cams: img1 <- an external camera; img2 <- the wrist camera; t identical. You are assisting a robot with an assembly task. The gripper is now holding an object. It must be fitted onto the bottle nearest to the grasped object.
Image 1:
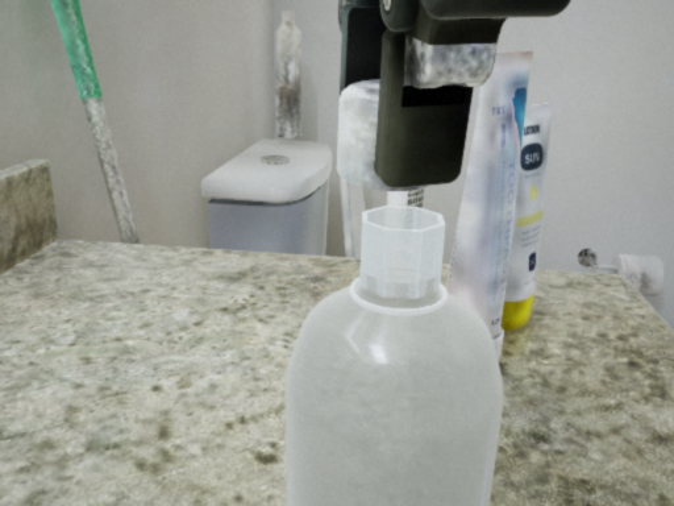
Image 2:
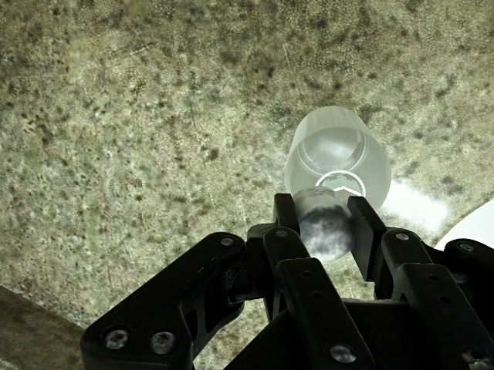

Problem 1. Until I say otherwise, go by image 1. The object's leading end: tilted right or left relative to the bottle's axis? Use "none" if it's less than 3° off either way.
none
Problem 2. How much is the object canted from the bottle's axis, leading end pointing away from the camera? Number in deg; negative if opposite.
+10
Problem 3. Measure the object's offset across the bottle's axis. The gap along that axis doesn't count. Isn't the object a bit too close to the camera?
No
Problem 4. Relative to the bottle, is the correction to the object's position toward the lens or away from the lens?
Toward the lens
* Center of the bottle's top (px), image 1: (402, 217)
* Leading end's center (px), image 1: (387, 169)
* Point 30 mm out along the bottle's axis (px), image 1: (410, 102)
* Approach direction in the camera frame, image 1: [-0.03, 0.94, 0.35]
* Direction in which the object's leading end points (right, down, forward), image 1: [-0.04, 0.86, 0.50]
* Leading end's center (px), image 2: (315, 214)
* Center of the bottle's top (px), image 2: (341, 208)
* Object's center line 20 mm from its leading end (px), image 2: (323, 234)
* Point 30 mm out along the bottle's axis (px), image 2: (345, 234)
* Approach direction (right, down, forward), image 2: [0.18, -0.30, 0.94]
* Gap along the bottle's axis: 10.1 mm
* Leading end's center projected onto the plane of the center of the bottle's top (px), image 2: (315, 206)
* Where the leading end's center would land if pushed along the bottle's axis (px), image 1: (385, 204)
